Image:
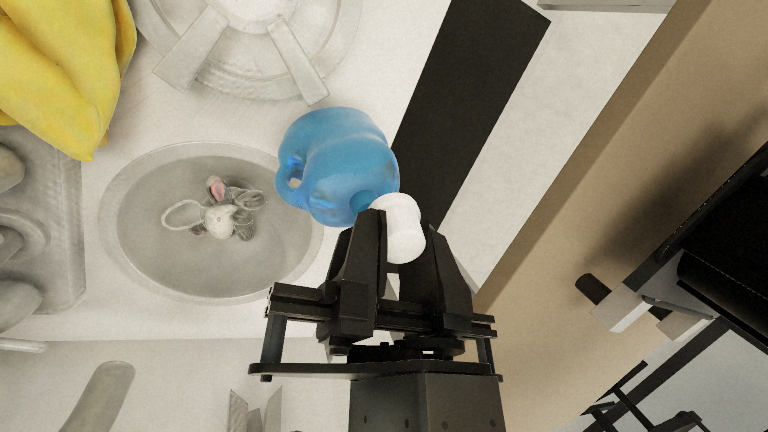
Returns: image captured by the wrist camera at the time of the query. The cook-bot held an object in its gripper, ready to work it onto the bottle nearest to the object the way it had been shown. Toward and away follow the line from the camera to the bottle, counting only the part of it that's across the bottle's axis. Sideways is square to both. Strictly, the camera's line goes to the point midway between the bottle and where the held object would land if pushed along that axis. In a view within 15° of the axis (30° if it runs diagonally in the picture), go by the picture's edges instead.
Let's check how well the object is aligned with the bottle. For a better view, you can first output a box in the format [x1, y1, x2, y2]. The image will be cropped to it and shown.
[330, 150, 460, 280]
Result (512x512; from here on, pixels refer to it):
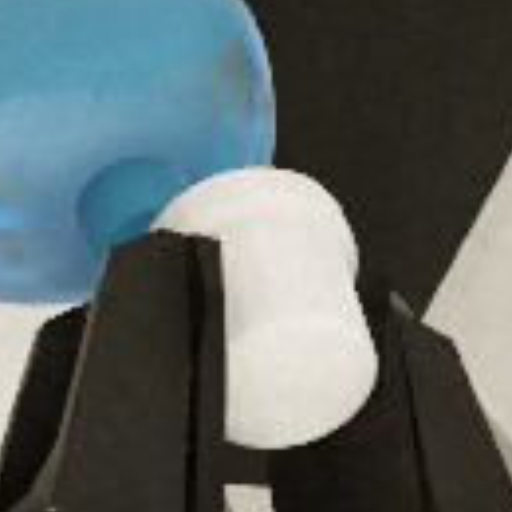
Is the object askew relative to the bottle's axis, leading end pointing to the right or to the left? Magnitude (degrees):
Right, 9 degrees
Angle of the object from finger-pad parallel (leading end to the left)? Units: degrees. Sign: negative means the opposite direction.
1
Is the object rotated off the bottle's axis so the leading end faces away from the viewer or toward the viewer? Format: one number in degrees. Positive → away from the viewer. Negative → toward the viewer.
-2
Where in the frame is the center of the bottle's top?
(160, 260)
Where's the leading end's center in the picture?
(243, 251)
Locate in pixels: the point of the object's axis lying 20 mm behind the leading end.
(282, 366)
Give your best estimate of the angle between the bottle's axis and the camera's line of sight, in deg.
37 degrees
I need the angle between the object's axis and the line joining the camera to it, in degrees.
41 degrees
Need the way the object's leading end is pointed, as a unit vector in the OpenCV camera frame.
[-0.19, -0.63, 0.75]
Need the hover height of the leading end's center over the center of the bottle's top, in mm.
2.3 mm
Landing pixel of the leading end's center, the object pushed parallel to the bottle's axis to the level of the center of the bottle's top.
(237, 241)
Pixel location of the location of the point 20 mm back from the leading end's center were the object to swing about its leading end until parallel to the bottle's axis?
(304, 349)
